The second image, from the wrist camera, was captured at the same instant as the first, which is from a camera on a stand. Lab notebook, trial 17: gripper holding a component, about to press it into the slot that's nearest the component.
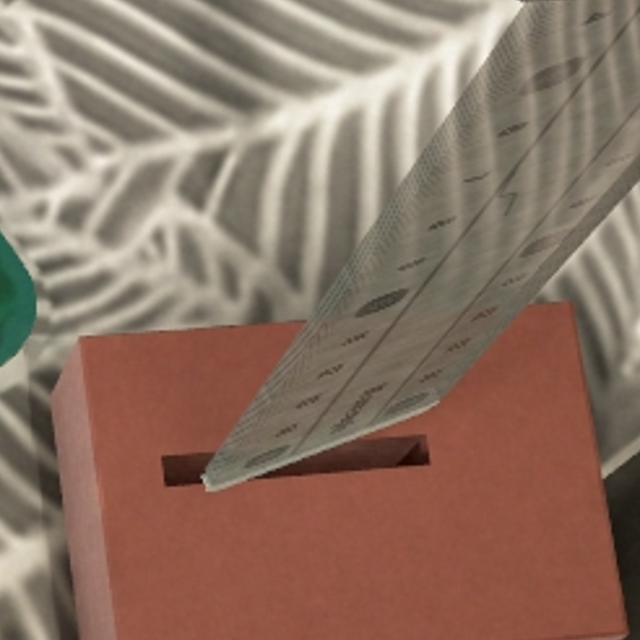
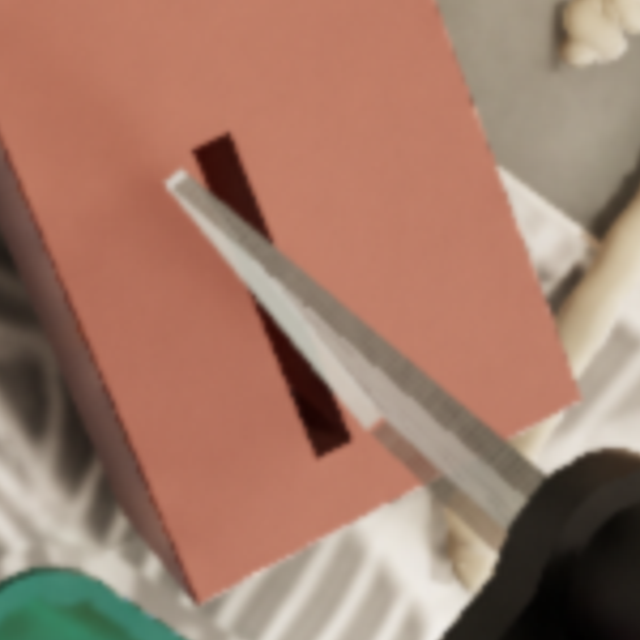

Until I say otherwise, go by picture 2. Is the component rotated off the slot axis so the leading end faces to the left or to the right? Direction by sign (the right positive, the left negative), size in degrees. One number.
1
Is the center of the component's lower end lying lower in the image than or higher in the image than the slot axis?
higher
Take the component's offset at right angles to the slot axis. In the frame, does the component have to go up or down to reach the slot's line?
It has to go down in the frame.
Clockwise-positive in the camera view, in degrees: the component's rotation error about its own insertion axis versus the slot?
-16°
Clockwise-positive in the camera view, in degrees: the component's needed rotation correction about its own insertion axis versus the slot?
16°
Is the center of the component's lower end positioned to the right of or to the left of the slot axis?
left
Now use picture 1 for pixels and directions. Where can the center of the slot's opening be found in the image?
(297, 460)
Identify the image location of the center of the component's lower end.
(316, 444)
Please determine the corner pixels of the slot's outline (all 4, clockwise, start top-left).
(161, 456), (426, 434), (430, 464), (165, 487)
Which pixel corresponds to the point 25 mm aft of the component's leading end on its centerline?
(370, 377)
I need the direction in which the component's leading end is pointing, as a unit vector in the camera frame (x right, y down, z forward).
[-0.18, 0.27, 0.95]
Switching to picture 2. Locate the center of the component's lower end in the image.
(266, 293)
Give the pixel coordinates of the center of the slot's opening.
(273, 298)
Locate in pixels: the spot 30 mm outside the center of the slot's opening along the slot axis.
(397, 399)
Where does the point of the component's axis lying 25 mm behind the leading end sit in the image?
(360, 378)
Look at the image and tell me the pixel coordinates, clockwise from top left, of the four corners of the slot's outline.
(192, 149), (229, 131), (352, 440), (316, 459)
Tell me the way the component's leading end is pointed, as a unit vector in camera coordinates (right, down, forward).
[-0.33, -0.14, 0.93]
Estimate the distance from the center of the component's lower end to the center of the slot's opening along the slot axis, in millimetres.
2.7
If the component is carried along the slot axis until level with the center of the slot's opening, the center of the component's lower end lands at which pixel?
(256, 285)
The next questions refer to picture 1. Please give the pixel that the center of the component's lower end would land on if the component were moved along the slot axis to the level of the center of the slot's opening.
(311, 450)
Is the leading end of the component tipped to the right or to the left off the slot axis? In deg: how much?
0°
